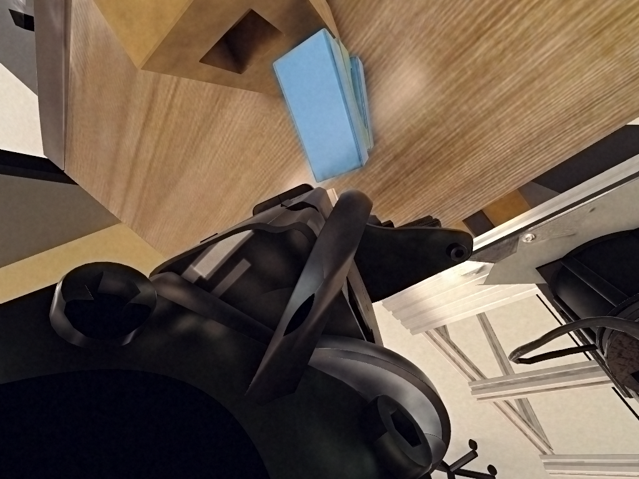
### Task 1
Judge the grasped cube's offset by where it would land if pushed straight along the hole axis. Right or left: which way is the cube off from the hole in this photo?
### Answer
It's off to the left.
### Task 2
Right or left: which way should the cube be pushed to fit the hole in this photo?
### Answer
It should be pushed to the right.
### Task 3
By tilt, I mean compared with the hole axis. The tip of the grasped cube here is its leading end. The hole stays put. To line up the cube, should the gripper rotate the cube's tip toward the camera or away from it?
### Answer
Rotate the tip 9° toward the camera.
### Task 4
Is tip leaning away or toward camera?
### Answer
away
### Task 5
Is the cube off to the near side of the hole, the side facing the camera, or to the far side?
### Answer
near
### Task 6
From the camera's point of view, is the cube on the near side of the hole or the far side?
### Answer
The near side.
